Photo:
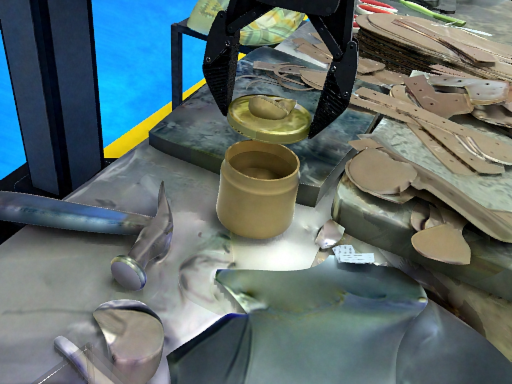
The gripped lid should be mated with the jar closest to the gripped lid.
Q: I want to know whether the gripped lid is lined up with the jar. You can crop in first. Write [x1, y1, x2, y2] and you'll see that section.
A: [170, 40, 340, 210]
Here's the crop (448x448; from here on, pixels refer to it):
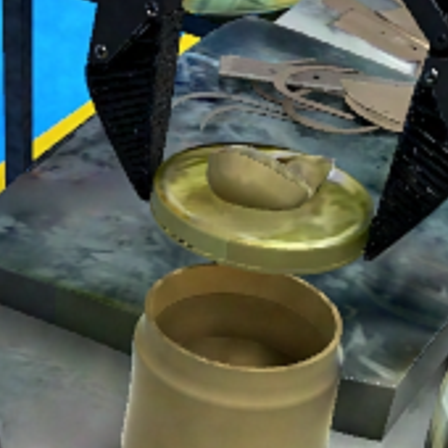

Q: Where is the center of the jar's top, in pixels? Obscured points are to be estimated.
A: (244,312)

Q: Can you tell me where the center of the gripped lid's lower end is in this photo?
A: (261,215)

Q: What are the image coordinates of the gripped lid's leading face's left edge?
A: (150,196)

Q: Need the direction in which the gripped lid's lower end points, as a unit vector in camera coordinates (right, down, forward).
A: [-0.14, 0.80, 0.59]

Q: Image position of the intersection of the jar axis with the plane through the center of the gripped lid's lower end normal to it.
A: (259,215)

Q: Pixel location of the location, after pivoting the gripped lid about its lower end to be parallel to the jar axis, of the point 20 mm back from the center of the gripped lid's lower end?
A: (269,168)

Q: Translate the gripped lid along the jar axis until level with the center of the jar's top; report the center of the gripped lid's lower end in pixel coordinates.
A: (246,313)

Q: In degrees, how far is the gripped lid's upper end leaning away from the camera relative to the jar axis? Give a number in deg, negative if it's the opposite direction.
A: 1

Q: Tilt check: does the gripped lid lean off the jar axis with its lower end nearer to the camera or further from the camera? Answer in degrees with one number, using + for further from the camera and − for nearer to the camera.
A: -1
